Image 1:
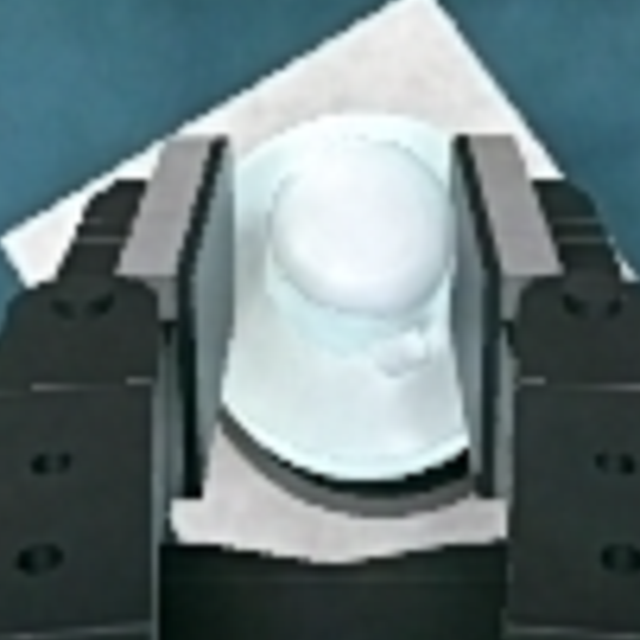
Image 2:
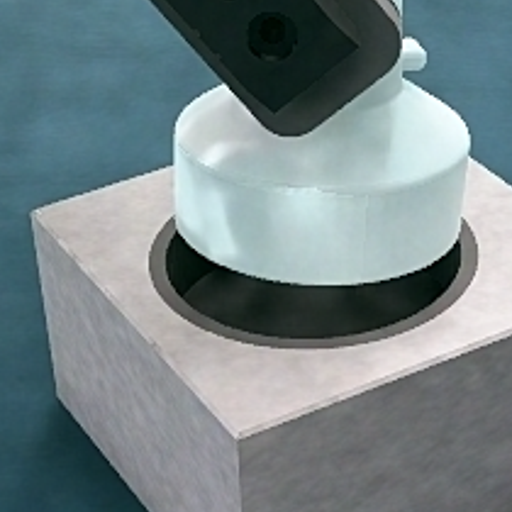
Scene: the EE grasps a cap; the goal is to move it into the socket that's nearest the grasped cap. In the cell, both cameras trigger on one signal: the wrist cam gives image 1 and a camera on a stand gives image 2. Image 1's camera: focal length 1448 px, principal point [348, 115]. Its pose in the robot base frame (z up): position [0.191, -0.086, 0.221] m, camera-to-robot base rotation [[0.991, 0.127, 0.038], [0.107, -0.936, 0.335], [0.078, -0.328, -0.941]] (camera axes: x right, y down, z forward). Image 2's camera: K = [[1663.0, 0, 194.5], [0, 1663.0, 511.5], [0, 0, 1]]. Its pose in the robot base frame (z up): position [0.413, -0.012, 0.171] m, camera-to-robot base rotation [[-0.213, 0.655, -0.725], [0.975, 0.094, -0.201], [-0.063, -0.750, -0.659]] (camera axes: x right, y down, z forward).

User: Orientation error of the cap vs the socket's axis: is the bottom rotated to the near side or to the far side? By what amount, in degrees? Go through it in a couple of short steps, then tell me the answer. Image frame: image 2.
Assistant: Bottom at [316, 219]
10 mm back along its center line: [320, 156]
If it were straight, that would be at [315, 159]
The difference has a component of 3.5 px to the far side
At about 3.5 px/mm, that's 3.5 / 3.5 = 1.0 mm
Its top leans asin(1.0 / 10) = 6° that way, so its bottom points to the near side
So: 6 degrees to the near side

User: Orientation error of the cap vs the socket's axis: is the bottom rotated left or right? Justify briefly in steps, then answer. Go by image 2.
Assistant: Bottom at [316, 219]
10 mm back along its center line: [320, 156]
If it were straight, that would be at [315, 159]
The difference has a component of 4.6 px right
At about 6.99 px/mm, that's 4.6 / 6.99 = 0.7 mm
Its top leans asin(0.7 / 10) = 4° that way, so its bottom points left
So: Left

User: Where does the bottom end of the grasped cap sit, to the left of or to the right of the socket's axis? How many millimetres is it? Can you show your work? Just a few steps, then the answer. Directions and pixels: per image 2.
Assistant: Bottom at [316, 219], socket at [312, 252]
Gap along the axis ≈ 4.3 mm
Pushed straight in, it lands at [317, 244]
Its miss has a component of 5.1 px right
Scale that way ≈ 6.76 px/mm
Offset = 5.1 / 6.76 = 0.8 mm
So: 0.8 mm right
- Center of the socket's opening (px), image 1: [380, 321]
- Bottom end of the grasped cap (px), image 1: [365, 309]
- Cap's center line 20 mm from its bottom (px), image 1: [363, 263]
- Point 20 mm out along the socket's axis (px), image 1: [397, 287]
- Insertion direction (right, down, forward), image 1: [-0.08, 0.33, 0.94]
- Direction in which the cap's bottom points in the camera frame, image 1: [0.03, 0.38, 0.92]
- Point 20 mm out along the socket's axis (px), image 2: [309, 131]
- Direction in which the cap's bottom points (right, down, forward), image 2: [-0.01, 0.81, 0.58]
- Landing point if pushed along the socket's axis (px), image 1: [362, 316]
